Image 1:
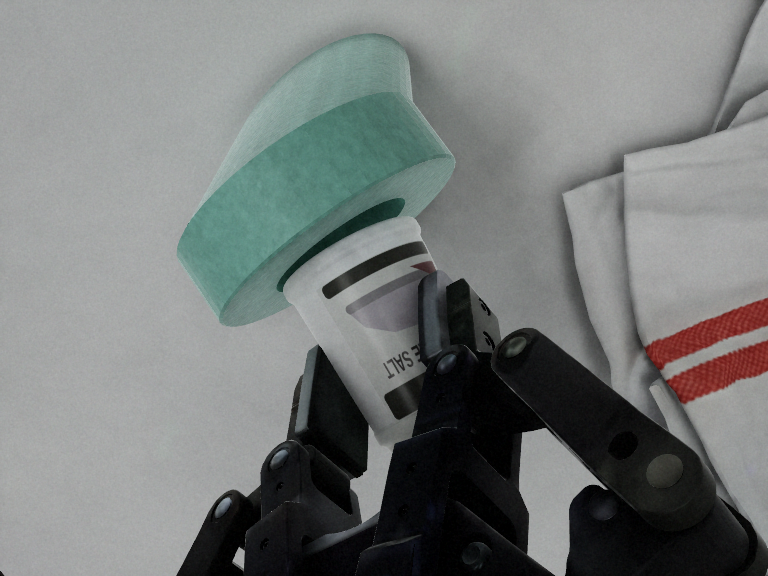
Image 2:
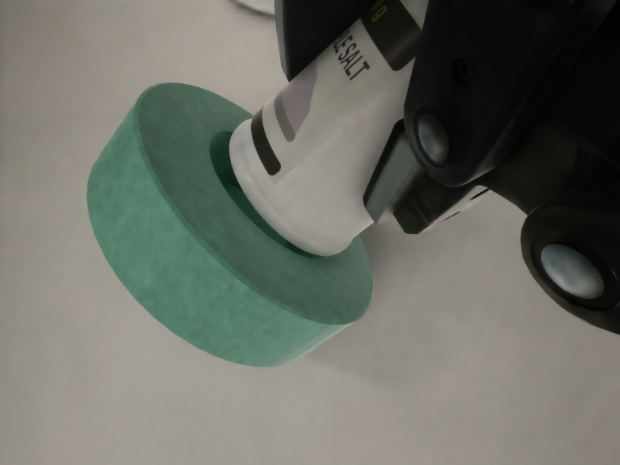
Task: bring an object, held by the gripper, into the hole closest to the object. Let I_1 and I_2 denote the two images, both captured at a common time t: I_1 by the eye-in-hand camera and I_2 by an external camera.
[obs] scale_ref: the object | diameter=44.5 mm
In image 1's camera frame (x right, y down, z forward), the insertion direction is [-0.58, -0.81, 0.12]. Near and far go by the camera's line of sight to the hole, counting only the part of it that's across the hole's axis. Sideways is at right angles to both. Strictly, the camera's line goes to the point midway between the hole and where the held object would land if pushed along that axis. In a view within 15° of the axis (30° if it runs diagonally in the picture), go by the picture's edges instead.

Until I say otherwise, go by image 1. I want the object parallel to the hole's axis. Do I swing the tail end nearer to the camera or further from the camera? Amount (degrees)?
further, 1 degree
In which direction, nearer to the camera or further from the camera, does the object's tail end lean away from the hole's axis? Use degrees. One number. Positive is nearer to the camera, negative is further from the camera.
1
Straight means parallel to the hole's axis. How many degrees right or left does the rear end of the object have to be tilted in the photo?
6° right.
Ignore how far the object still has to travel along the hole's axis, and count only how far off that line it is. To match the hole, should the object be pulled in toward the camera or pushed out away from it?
Pulled in
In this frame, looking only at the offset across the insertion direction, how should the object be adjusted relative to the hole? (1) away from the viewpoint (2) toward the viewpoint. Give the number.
2
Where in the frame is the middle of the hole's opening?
(341, 246)
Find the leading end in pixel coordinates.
(348, 254)
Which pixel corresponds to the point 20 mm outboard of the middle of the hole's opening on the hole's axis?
(382, 302)
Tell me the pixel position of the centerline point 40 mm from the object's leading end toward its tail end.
(415, 375)
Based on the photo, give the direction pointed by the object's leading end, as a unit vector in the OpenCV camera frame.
[-0.48, -0.87, 0.14]
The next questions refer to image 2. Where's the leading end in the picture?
(291, 190)
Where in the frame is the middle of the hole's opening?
(278, 192)
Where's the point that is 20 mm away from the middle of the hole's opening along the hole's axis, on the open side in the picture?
(330, 142)
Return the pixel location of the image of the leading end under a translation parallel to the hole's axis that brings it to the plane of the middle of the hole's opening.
(286, 195)
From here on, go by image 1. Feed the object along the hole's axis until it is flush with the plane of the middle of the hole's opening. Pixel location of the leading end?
(344, 247)
